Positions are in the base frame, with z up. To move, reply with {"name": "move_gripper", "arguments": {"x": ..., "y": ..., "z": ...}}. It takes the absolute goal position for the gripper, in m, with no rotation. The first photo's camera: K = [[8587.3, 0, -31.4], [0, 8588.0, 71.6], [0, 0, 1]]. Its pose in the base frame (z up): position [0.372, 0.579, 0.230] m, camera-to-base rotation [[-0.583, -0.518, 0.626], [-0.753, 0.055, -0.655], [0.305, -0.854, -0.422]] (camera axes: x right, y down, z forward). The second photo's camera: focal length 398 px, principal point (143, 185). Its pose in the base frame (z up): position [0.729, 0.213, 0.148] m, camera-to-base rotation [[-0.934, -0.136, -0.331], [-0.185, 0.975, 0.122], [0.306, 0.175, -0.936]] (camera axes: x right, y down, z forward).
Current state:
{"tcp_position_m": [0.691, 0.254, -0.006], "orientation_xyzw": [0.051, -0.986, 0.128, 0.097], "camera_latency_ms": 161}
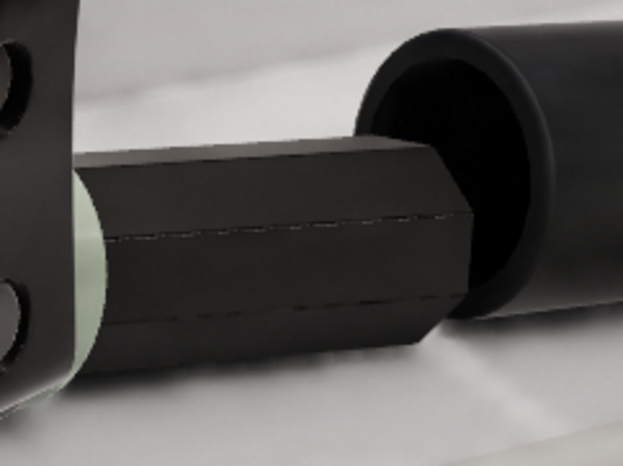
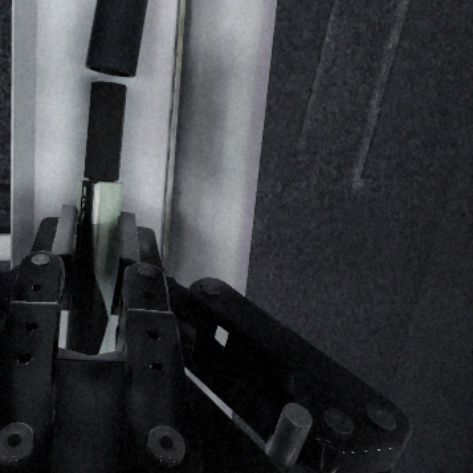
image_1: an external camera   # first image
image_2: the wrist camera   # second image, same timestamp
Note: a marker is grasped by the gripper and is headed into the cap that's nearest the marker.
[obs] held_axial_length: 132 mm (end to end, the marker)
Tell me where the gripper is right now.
[0.691, 0.254, -0.006]
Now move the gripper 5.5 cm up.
{"name": "move_gripper", "arguments": {"x": 0.691, "y": 0.254, "z": 0.049}}
